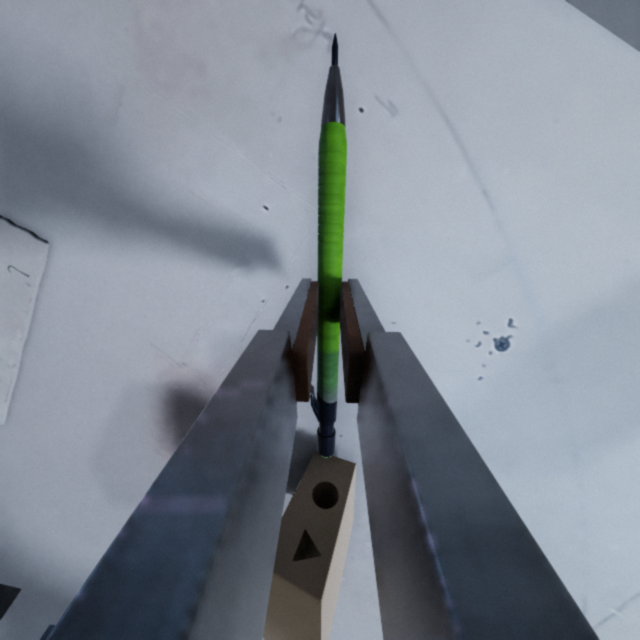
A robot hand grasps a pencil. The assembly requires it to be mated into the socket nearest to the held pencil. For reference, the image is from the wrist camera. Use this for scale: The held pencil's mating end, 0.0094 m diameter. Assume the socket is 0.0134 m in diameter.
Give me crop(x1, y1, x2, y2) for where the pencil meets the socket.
crop(240, 340, 430, 530)
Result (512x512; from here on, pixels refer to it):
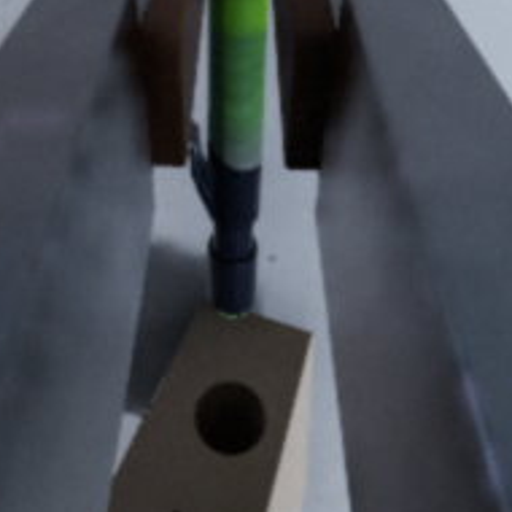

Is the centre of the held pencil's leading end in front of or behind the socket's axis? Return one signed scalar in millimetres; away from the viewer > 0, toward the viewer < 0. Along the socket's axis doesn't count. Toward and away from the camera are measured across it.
5.7

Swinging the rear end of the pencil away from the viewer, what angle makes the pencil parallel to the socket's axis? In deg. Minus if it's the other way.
6

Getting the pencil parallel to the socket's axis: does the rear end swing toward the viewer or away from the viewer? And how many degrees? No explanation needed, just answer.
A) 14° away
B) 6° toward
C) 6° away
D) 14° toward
C

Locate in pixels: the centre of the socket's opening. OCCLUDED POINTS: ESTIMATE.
(230, 416)

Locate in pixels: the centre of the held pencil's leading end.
(231, 296)

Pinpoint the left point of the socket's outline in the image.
(194, 414)

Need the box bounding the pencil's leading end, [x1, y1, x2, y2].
[207, 275, 255, 319]

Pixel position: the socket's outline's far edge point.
(230, 381)

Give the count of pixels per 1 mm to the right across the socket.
5.3

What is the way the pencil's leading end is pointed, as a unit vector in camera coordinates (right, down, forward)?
[-0.01, 0.96, 0.29]

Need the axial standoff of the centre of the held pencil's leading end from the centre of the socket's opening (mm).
20.9

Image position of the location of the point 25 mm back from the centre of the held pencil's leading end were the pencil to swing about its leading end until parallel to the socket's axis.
(233, 179)
